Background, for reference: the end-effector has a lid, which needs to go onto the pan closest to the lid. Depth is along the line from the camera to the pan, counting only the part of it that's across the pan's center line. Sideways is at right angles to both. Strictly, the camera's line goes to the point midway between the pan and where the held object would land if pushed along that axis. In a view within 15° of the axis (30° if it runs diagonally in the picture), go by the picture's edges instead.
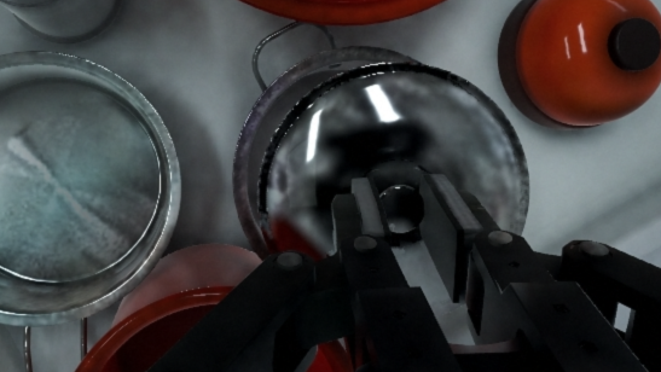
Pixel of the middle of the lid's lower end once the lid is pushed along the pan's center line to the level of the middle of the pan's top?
(368,188)

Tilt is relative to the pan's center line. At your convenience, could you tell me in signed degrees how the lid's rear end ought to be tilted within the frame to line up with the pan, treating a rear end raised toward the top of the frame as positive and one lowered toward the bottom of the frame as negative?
+10°

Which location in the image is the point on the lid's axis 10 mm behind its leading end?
(399,206)

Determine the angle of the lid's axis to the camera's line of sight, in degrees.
20 deg

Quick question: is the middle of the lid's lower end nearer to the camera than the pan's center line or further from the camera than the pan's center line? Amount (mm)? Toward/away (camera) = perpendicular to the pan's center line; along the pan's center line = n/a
further, 3.8 mm

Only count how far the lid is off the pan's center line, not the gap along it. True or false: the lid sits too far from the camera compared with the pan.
True

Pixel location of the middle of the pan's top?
(362,176)

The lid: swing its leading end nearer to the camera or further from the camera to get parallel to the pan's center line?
nearer

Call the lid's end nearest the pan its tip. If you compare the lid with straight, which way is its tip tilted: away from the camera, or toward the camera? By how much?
Away from the camera, 6 degrees

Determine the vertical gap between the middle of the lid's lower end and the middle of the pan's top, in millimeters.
25.0 mm

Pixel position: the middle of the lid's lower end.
(392,198)

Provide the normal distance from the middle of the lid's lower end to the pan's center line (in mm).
5.3 mm
